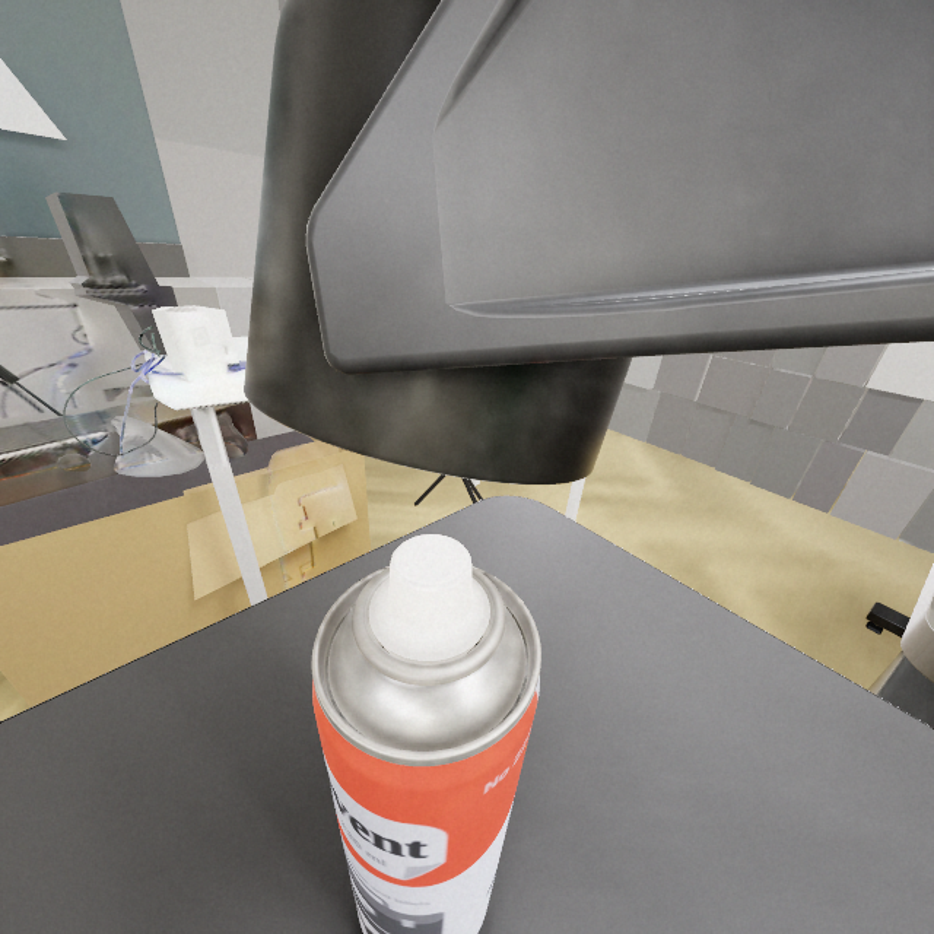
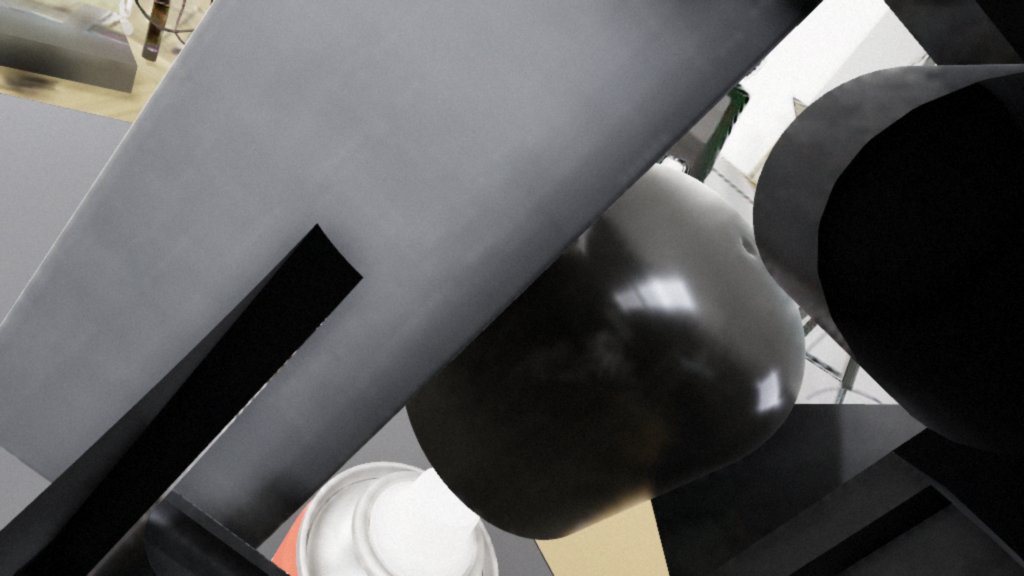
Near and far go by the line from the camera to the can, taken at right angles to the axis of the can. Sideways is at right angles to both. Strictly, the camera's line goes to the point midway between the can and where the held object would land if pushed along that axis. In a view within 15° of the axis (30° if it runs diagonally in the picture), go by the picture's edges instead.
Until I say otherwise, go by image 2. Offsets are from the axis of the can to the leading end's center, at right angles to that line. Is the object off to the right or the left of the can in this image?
The left
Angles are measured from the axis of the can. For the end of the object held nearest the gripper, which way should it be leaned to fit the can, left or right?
left
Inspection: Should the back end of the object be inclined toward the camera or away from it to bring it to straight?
The back end should be inclined 7.1° away from the camera.
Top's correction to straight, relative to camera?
7.1° away from the camera.
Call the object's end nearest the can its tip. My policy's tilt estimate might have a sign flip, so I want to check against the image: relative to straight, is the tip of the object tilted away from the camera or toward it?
The tip is tilted away from the camera.
